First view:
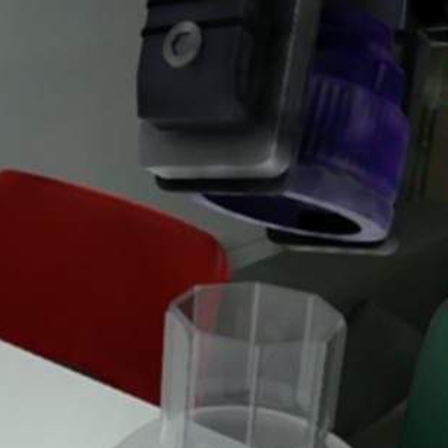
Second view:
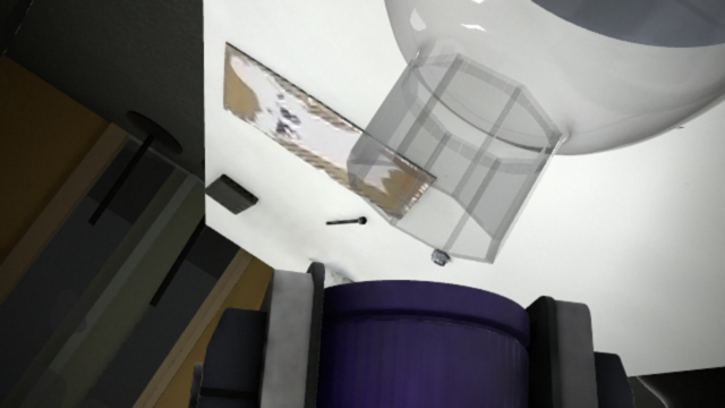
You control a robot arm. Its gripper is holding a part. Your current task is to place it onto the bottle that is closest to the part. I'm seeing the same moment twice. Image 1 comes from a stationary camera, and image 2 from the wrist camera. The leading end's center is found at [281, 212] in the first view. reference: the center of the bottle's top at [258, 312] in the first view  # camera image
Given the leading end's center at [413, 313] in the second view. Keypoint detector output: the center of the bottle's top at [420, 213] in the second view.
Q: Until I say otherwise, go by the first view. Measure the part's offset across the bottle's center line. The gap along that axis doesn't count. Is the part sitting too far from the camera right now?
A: Yes
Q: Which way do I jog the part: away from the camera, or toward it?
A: toward
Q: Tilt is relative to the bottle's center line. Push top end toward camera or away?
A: toward
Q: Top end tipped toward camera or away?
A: away
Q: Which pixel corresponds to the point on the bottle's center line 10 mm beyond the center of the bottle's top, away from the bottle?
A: [264, 248]
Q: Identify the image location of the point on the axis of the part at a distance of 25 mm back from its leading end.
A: [319, 51]
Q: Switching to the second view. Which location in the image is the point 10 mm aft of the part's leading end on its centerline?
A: [410, 385]
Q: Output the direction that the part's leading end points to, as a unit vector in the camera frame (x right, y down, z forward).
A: [0.06, -0.92, 0.38]
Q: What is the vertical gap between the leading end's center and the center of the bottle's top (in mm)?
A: 14 mm
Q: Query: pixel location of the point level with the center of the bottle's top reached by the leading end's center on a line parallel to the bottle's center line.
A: [460, 233]
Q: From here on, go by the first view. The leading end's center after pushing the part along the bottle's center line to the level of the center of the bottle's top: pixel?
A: [272, 298]
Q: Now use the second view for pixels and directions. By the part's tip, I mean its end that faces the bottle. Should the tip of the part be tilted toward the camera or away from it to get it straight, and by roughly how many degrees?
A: Toward the camera, 4.7°
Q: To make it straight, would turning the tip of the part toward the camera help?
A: Yes
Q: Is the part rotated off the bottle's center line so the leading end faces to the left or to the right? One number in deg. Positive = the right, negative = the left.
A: -27.0
